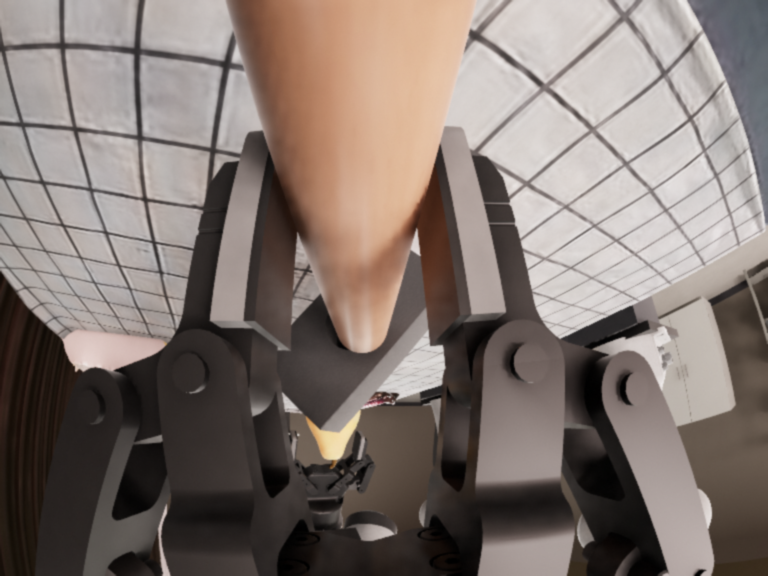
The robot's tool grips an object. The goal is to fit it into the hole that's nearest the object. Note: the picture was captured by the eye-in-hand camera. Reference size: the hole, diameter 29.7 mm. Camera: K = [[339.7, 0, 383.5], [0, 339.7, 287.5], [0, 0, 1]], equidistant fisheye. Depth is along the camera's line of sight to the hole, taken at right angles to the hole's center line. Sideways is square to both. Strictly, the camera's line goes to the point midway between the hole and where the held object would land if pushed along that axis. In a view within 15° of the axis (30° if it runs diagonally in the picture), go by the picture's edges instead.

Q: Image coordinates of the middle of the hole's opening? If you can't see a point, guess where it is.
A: [352, 323]
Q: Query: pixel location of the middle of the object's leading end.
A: [362, 328]
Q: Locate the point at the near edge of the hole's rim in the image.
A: [365, 346]
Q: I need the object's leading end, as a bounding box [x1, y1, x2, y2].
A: [336, 304, 387, 353]
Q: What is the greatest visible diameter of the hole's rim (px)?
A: 56 px
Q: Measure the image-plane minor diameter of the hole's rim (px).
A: 51 px
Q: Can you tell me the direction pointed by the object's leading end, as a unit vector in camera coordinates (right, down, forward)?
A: [-0.05, 0.33, 0.94]
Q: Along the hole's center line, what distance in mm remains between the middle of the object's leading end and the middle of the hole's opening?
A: 3 mm
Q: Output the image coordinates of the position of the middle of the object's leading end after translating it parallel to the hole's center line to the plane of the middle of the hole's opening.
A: [363, 330]
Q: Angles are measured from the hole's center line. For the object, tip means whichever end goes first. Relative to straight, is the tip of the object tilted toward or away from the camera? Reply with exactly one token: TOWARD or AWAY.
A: AWAY
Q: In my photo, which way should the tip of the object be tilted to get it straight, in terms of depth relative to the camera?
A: Toward the camera
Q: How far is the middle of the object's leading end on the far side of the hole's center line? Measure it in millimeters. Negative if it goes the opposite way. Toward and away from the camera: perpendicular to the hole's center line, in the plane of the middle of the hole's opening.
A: -6
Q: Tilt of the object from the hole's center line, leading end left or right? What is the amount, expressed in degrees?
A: Left, 5.2°
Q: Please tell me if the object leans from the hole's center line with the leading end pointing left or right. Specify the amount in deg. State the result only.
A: Left, 5.2°
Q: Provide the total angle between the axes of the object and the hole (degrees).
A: 11.8°
